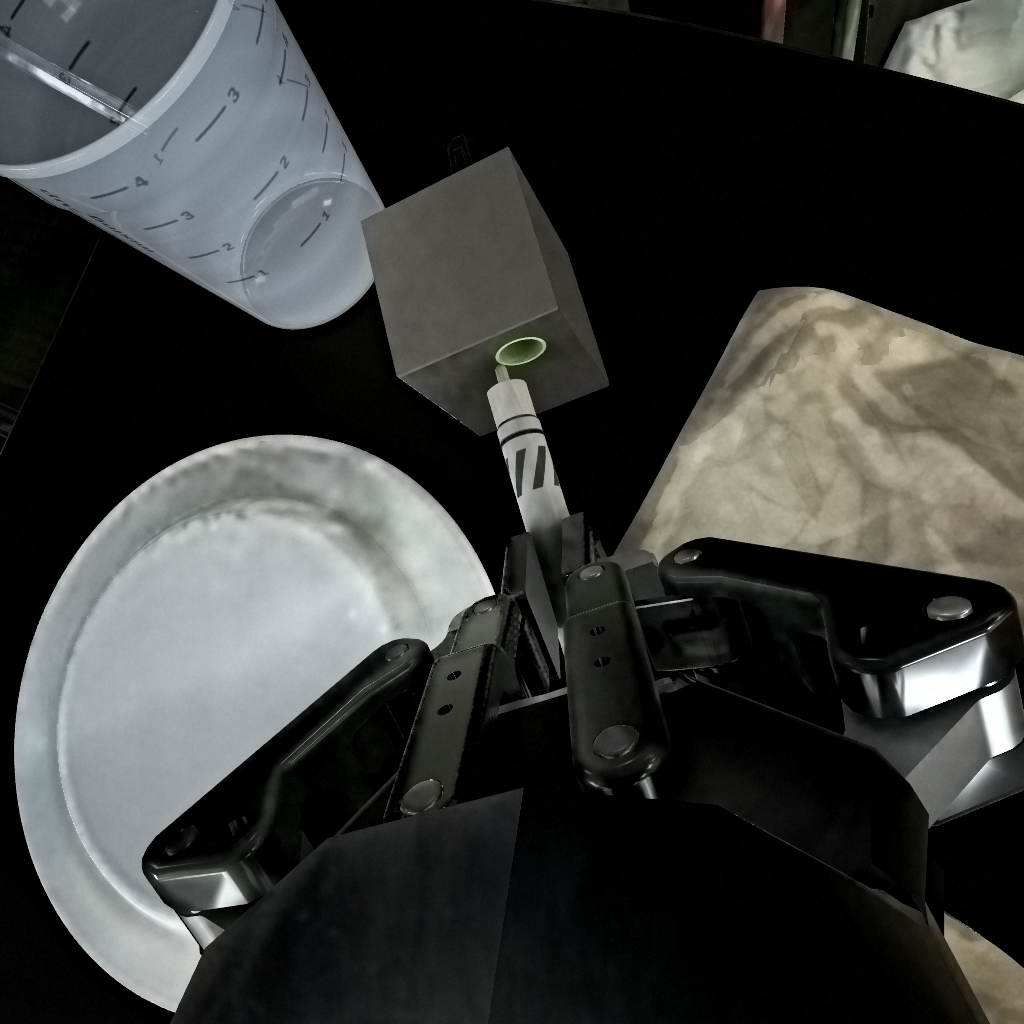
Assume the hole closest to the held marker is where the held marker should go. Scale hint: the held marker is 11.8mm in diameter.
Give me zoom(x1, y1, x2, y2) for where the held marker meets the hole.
zoom(340, 270, 590, 520)
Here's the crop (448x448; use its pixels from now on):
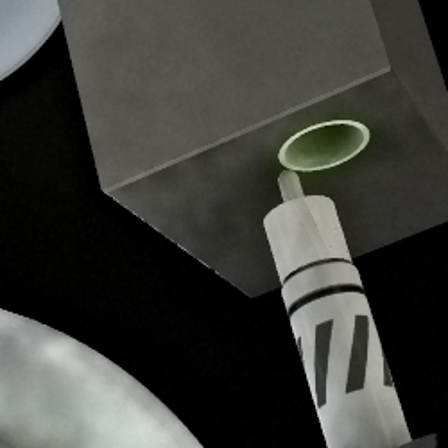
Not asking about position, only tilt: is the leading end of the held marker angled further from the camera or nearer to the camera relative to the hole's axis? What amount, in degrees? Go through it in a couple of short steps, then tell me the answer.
Leading end at (285, 171)
30 mm back along its center line: (340, 350)
If it were straight, that would be at (335, 350)
The difference has a component of 1.4 px further from the camera
At about 2.27 px/mm, that's 1.4 / 2.27 = 0.6 mm
Its back end leans asin(0.6 / 30) = 1° that way, so its leading end points nearer to the camera
=> nearer, 1 degree
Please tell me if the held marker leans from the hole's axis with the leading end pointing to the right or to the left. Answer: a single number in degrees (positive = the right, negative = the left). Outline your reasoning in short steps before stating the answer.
Leading end at (285, 171)
30 mm back along its center line: (340, 350)
If it were straight, that would be at (335, 350)
The difference has a component of 5.0 px to the right
At about 6.84 px/mm, that's 5.0 / 6.84 = 0.7 mm
Its back end leans asin(0.7 / 30) = 1° that way, so its leading end points to the left
=> -1
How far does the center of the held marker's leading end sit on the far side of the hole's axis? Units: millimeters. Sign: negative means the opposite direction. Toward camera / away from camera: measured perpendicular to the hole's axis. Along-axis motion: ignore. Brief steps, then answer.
Leading end at (285, 171), hole at (324, 146)
Gap along the axis ≈ 2.1 mm
Pushed straight in, it lands at (282, 158)
Its miss has a component of 0.2 px further from the camera
Scale that way ≈ 3.1 px/mm
Offset = 0.2 / 3.1 = 0.1 mm
=> 0.1
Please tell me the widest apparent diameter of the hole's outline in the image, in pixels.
82 px
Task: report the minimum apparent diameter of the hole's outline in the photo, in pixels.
38 px
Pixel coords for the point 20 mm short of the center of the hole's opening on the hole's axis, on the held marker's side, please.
(358, 263)
